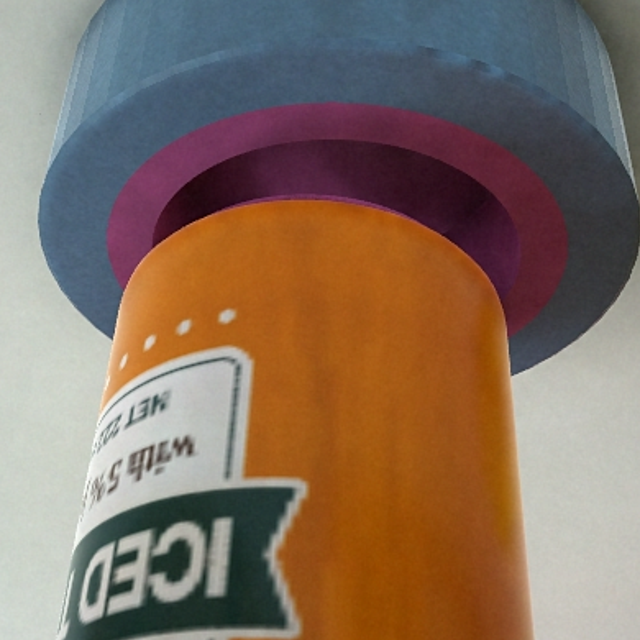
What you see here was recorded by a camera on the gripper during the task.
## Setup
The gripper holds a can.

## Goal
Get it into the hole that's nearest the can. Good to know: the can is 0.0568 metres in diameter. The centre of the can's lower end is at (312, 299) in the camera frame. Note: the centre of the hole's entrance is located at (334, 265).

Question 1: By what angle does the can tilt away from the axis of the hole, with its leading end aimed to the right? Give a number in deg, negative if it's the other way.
1

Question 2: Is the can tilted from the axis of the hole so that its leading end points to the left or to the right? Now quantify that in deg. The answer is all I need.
Right, 1 degree

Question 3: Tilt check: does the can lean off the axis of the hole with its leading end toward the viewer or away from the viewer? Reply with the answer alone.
Away

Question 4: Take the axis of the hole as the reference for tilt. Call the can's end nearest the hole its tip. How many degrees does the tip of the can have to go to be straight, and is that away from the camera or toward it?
2°, toward the camera

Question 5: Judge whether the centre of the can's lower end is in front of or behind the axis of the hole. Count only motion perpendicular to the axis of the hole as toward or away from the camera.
In front

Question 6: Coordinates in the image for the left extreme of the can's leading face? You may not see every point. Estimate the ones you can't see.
(152, 292)

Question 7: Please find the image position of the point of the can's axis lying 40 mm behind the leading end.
(300, 547)

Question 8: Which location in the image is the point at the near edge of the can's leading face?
(315, 189)

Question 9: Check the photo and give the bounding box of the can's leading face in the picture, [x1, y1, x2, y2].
[152, 189, 476, 386]

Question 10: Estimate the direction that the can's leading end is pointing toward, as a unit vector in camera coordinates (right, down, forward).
[0.06, -0.77, 0.64]

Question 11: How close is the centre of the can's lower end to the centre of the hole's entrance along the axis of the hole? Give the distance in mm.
12 mm

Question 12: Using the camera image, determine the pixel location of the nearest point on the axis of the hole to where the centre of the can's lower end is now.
(332, 328)

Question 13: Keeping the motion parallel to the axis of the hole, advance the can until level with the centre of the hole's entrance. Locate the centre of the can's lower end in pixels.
(315, 234)

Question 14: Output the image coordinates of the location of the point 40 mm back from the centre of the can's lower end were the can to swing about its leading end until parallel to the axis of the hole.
(303, 552)
